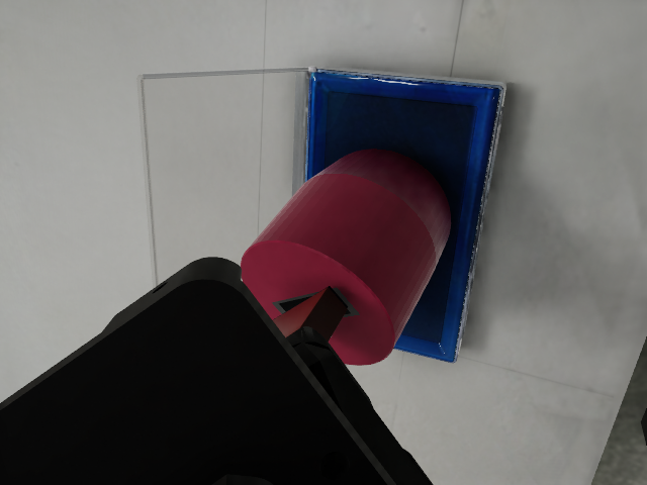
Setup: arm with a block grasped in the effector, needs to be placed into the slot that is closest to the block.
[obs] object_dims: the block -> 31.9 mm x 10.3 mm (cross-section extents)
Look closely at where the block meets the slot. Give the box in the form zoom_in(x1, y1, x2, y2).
zoom_in(240, 190, 410, 360)
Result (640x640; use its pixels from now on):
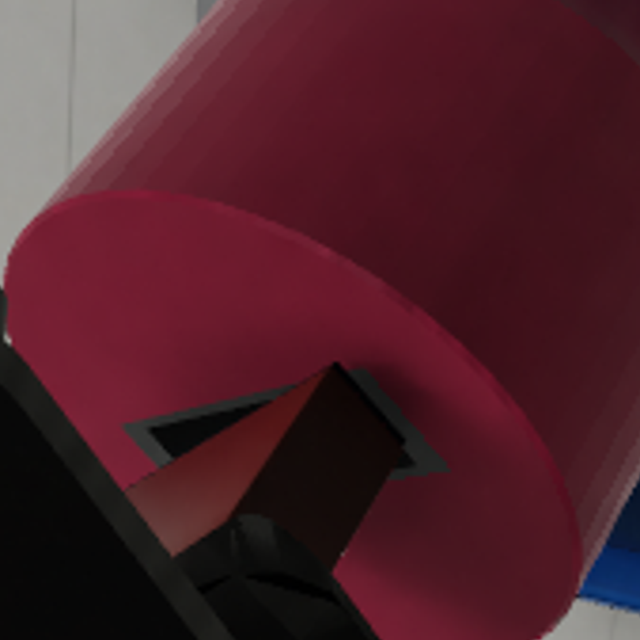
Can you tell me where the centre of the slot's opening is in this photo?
(274, 446)
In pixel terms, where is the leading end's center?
(259, 465)
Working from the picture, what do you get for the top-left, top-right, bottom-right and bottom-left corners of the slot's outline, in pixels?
(145, 428), (346, 382), (417, 465), (212, 501)
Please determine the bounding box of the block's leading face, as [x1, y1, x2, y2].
[122, 356, 410, 562]
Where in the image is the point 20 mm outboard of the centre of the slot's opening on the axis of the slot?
(170, 600)
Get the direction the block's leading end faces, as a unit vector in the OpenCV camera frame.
[0.38, -0.49, 0.79]
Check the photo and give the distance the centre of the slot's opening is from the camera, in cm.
20.6 cm
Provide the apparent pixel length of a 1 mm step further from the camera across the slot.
5.1
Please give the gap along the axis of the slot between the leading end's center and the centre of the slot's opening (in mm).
6.9 mm
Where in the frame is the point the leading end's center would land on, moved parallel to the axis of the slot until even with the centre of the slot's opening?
(295, 412)
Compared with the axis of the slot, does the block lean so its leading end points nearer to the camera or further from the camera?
Further
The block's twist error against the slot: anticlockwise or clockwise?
The twist error is anticlockwise.
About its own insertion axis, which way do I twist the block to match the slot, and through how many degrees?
Clockwise, through 7 degrees.
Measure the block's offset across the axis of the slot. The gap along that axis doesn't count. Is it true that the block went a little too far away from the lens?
No
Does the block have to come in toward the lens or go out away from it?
out
